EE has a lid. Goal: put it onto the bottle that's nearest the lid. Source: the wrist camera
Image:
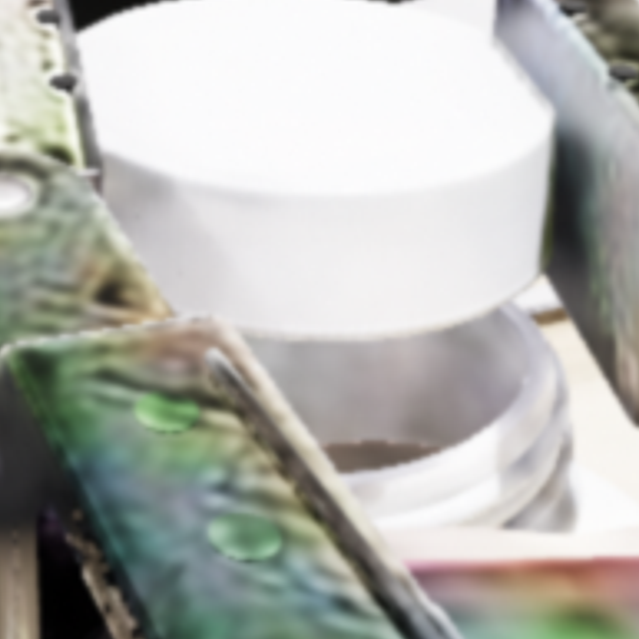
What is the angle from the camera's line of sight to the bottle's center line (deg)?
59 degrees

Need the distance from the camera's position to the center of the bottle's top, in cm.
17.9 cm

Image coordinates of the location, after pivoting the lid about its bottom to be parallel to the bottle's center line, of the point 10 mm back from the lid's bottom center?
(272, 99)

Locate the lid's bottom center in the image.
(291, 213)

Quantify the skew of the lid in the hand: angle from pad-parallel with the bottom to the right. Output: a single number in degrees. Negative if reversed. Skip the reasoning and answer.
0

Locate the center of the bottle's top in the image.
(331, 361)

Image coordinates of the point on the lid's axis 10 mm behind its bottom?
(293, 98)

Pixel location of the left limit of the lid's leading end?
(41, 206)

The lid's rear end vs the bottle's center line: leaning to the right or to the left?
right

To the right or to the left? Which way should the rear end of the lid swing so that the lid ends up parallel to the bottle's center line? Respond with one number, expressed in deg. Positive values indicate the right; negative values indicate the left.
-9

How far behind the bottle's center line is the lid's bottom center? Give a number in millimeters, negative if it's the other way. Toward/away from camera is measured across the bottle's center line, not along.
-3.2

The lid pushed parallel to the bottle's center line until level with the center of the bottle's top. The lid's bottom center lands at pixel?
(318, 383)

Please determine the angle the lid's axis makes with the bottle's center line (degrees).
9 degrees
